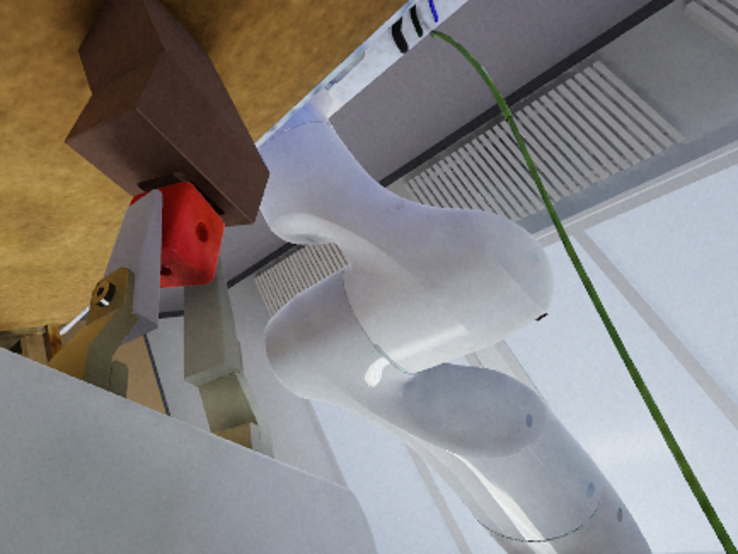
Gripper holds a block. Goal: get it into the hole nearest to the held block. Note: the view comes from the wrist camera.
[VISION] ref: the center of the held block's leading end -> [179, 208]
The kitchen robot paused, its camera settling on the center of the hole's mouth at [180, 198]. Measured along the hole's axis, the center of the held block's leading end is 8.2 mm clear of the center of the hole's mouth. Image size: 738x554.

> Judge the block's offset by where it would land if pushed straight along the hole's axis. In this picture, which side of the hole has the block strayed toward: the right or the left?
It has strayed toward the right.
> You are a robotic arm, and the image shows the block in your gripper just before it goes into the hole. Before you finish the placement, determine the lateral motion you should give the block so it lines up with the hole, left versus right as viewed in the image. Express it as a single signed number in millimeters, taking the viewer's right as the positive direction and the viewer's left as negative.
-1.7 mm
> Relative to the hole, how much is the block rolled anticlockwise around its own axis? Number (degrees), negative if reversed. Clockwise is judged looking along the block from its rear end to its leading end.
-7
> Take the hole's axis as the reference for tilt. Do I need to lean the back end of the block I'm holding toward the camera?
No.
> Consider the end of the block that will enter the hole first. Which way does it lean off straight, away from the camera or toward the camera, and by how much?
Away from the camera, 9°
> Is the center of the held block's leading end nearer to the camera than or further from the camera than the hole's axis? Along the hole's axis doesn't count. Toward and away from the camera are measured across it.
Nearer
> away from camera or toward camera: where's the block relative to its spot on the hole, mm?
toward camera, 6.8 mm
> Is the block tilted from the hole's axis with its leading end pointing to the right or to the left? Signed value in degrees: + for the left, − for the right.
5
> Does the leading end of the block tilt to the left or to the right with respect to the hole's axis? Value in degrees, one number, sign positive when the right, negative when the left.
-5
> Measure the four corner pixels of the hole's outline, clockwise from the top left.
[134, 183], [181, 171], [226, 214], [178, 220]
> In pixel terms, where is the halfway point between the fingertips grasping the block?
[174, 224]
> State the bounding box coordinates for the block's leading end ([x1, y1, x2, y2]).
[132, 177, 227, 232]
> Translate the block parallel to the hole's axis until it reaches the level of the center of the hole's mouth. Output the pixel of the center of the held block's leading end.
[185, 193]
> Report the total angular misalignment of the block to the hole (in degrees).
10
